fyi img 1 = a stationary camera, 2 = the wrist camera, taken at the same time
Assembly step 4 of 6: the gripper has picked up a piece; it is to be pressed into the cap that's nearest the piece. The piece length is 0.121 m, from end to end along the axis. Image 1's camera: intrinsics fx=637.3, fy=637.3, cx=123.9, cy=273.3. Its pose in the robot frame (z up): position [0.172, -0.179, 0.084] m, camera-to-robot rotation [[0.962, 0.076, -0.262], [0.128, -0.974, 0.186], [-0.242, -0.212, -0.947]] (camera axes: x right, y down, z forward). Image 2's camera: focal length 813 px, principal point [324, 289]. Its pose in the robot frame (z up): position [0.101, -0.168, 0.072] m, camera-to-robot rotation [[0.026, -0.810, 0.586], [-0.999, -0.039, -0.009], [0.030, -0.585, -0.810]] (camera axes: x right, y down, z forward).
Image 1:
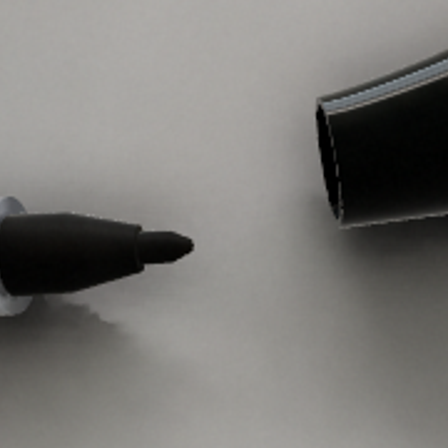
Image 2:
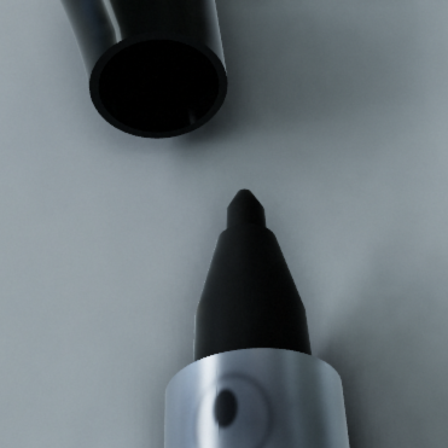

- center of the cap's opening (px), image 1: [328, 163]
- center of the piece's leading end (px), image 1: [194, 245]
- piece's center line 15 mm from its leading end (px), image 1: [78, 252]
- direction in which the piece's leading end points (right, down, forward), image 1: [0.97, -0.05, -0.25]
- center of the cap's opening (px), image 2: [159, 88]
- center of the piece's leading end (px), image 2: [244, 191]
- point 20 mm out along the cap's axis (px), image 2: [181, 219]
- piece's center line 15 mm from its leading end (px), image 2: [250, 310]
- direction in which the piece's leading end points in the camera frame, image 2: [-0.10, -0.82, 0.57]
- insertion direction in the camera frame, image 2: [-0.22, -0.80, 0.55]
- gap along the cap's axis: 17 mm
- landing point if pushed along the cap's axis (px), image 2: [219, 83]
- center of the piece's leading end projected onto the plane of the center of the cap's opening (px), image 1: [339, 218]

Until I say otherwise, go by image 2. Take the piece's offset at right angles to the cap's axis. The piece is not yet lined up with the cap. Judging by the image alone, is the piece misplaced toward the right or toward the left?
Toward the right

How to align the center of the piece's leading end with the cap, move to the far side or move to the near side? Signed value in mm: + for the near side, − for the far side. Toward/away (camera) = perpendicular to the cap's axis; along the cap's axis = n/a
1

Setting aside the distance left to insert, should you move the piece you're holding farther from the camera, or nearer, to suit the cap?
Nearer

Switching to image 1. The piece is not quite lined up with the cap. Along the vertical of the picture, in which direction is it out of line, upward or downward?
Downward
